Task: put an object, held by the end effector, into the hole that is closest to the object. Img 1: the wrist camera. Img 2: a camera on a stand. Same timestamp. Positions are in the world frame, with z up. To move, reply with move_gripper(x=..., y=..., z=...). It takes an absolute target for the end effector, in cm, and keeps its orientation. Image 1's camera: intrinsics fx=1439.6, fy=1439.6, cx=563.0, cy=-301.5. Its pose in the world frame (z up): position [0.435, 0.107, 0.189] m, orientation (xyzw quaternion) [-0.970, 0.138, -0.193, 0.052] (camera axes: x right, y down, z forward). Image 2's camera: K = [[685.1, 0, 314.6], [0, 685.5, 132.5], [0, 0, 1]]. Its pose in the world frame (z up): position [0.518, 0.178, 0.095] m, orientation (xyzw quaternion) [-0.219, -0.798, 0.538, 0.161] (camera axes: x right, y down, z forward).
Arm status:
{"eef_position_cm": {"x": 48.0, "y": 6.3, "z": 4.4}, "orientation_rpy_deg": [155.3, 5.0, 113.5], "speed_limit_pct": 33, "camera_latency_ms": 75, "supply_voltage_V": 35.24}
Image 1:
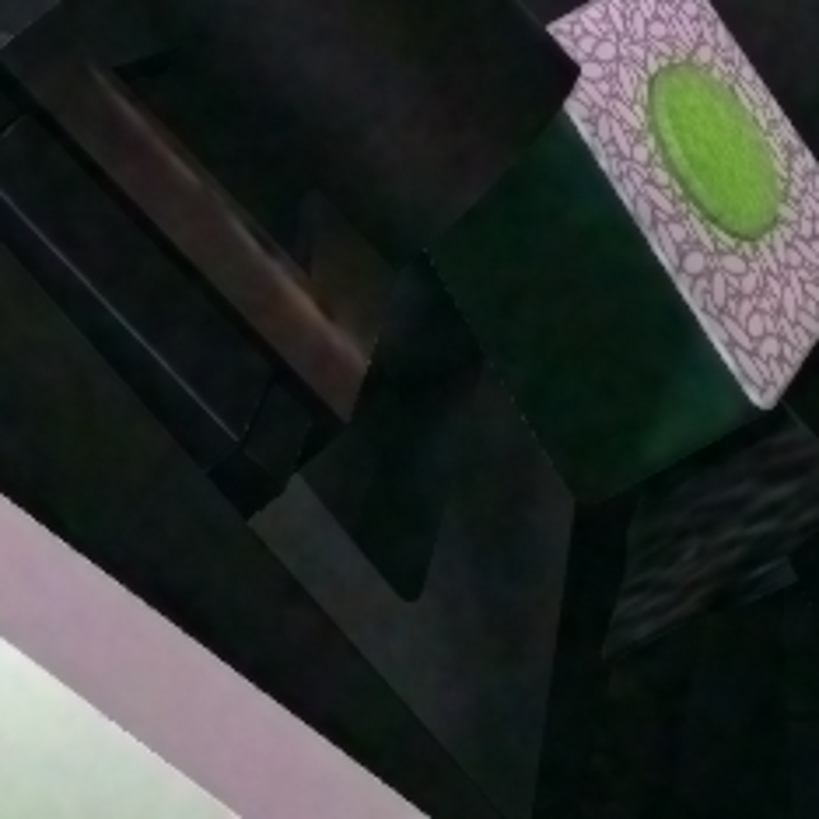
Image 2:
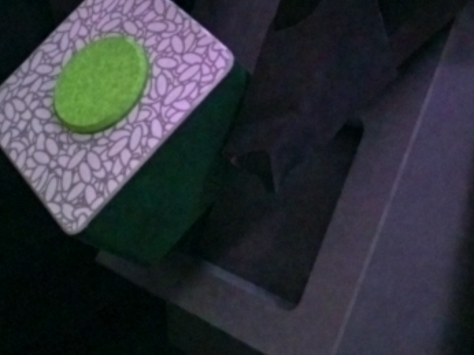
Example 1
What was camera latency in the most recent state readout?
75 ms
